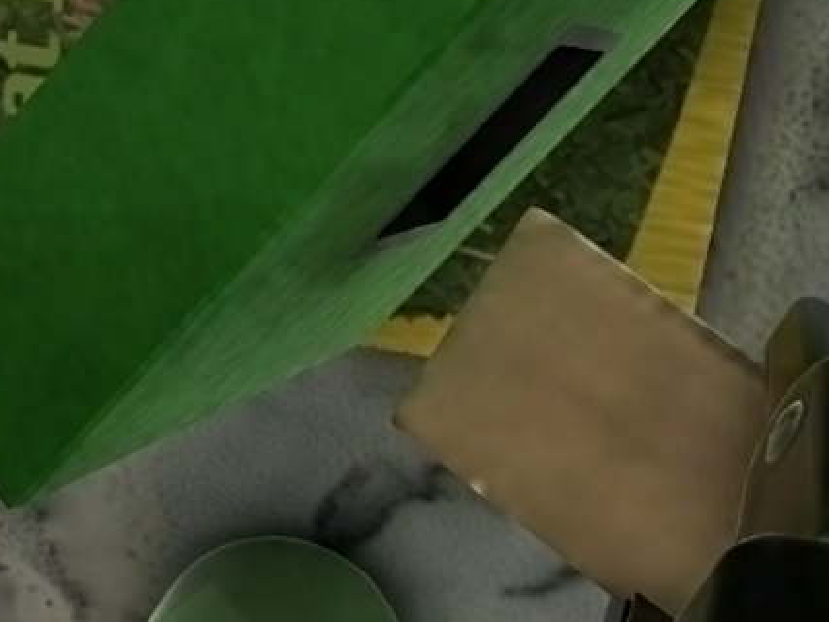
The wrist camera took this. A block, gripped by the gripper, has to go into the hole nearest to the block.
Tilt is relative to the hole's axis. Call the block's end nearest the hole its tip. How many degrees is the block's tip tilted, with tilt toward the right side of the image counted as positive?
-13.5°

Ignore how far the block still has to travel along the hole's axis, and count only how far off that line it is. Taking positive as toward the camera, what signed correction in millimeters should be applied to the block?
-4.2 mm

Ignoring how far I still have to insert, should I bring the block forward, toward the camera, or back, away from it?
I should bring it back.

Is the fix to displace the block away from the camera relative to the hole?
Yes

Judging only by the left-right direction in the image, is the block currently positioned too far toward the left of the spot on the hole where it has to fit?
Yes

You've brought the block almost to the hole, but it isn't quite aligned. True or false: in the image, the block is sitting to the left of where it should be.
True
